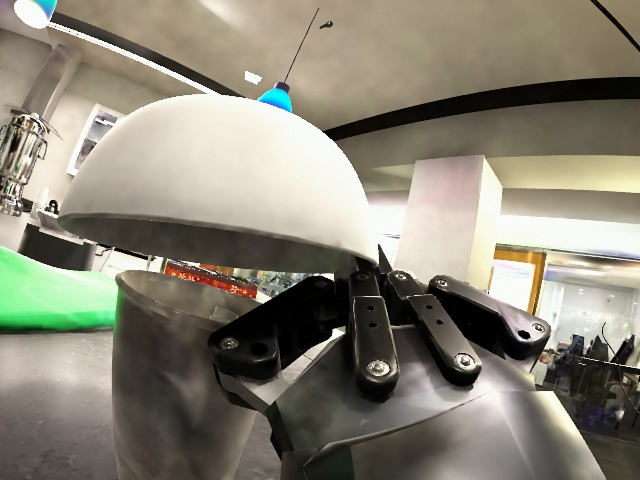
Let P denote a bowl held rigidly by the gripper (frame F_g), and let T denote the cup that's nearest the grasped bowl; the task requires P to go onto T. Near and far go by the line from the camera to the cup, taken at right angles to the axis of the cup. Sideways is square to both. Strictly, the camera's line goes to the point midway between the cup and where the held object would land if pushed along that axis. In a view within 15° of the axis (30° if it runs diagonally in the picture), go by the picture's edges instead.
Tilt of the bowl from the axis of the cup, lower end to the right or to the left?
right

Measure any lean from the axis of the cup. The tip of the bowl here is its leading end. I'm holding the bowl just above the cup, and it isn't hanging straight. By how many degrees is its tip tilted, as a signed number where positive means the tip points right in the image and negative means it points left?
9°

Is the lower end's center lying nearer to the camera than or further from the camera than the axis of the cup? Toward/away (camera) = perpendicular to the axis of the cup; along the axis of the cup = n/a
further

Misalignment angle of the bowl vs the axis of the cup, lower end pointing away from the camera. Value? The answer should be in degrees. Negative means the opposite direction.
-7

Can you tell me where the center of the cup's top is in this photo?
[205, 296]

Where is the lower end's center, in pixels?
[216, 256]

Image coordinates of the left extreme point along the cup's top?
[121, 269]

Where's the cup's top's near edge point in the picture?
[200, 318]

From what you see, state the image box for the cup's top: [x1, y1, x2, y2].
[116, 268, 293, 329]

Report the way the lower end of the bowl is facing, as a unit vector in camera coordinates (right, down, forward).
[-0.08, 0.98, -0.18]

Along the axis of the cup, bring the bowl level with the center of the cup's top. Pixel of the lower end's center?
[206, 291]

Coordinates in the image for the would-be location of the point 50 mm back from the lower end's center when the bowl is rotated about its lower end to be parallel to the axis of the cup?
[243, 171]
